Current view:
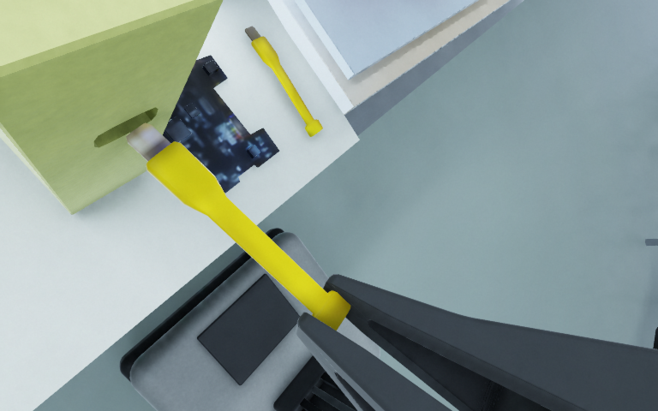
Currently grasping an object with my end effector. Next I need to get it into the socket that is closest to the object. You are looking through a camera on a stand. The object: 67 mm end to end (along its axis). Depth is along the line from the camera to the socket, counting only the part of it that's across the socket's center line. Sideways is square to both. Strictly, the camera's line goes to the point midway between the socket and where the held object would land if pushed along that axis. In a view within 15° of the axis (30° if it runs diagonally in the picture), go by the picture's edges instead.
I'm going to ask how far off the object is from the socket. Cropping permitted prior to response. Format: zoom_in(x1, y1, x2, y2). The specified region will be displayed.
zoom_in(40, 60, 290, 310)
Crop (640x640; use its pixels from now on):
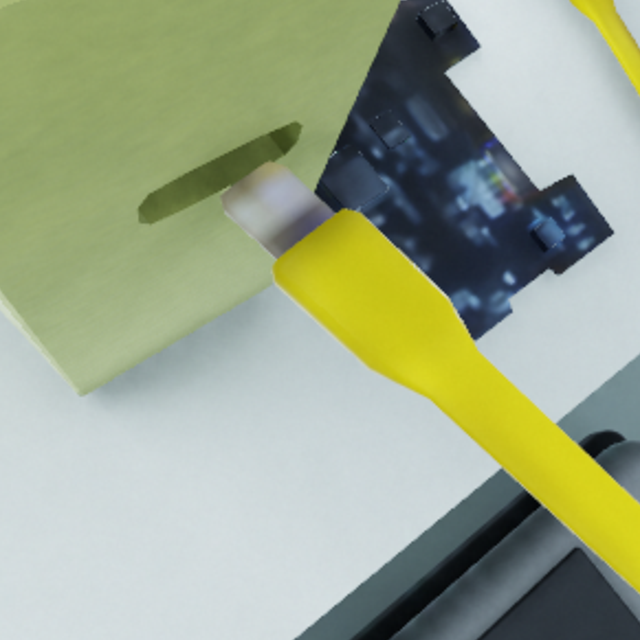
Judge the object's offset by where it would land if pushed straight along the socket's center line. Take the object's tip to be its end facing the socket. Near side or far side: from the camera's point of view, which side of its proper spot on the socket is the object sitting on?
Near side
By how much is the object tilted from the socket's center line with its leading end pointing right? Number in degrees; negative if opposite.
-8
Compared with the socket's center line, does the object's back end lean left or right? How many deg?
Right, 8°
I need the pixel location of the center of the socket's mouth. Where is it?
[222, 173]
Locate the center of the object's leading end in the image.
[245, 179]
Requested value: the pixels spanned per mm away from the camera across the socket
2.9
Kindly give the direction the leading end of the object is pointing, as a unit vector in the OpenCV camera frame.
[-0.68, -0.70, -0.21]
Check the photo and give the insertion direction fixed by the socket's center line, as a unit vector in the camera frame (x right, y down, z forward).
[-0.55, -0.80, -0.23]
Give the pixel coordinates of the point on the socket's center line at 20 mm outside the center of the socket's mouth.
[370, 354]
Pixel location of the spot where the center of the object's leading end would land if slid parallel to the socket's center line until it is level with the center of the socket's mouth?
[228, 158]
